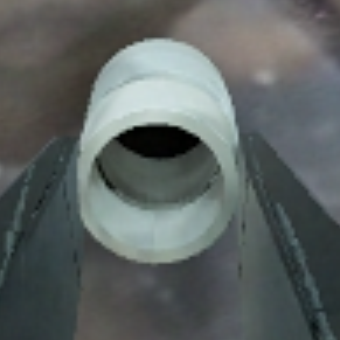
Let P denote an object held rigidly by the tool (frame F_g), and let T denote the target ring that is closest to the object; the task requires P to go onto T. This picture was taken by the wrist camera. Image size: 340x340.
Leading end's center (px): x=158, y=152
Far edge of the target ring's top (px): x=157, y=219
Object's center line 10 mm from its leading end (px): x=156, y=185
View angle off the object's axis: 24°
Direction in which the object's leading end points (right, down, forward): [0.00, -0.19, 0.98]
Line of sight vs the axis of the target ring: 20°
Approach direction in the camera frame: [-0.02, -0.12, 0.99]
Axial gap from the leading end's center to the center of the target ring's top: 2.0 mm
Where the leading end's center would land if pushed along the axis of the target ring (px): x=158, y=146
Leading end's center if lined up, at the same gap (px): x=159, y=150
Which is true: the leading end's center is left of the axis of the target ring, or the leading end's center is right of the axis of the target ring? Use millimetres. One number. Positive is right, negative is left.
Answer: -0.2
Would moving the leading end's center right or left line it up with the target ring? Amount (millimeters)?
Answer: 0.2 mm right
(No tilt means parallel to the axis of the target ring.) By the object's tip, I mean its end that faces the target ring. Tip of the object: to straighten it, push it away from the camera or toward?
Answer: Away
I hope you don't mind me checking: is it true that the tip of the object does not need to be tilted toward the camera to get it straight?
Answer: Yes
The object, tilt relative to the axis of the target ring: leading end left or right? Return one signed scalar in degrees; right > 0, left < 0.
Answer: 1
